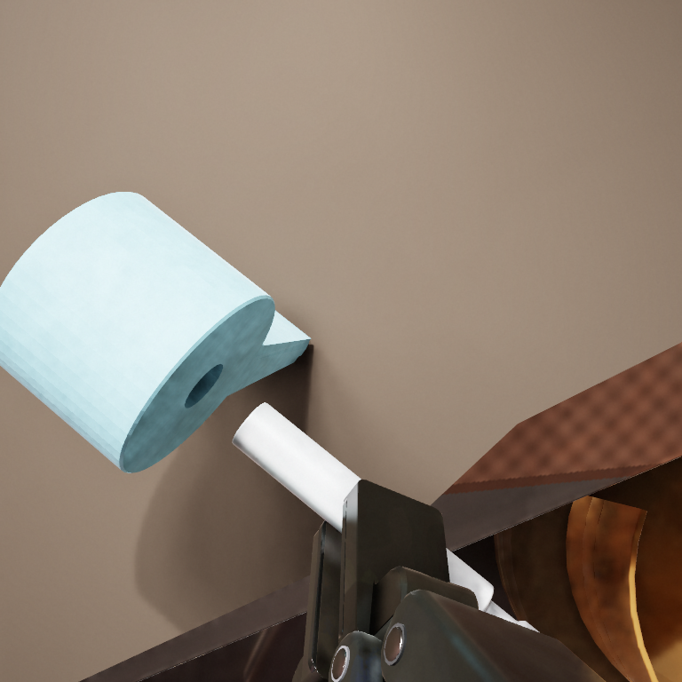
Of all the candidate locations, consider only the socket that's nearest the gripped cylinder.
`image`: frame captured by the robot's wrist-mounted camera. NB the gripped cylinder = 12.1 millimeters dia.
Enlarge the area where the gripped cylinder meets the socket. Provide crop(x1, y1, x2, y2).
crop(140, 280, 370, 510)
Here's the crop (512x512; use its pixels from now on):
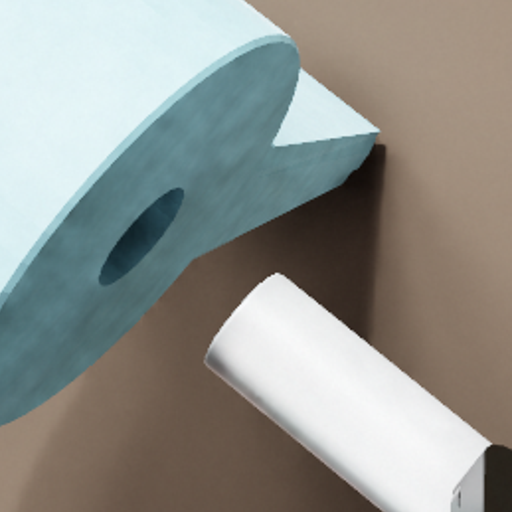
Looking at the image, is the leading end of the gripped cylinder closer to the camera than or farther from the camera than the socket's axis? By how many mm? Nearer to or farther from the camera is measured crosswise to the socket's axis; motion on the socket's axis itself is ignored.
farther, 3.4 mm
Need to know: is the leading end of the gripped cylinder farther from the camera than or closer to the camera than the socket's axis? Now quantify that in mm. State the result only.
farther, 3.4 mm
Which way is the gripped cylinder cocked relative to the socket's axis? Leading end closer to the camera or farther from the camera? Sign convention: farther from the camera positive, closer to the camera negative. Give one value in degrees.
-0.4
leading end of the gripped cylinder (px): (241, 317)
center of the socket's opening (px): (142, 236)
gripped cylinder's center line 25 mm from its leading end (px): (428, 470)
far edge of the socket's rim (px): (153, 246)
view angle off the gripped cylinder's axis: 80.5 degrees
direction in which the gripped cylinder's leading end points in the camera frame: [-0.78, -0.61, 0.14]
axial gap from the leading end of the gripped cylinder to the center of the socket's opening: 12.8 mm
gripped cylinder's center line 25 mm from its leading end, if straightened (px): (427, 470)
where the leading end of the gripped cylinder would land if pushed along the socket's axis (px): (149, 241)
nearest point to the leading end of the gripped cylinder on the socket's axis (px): (236, 314)
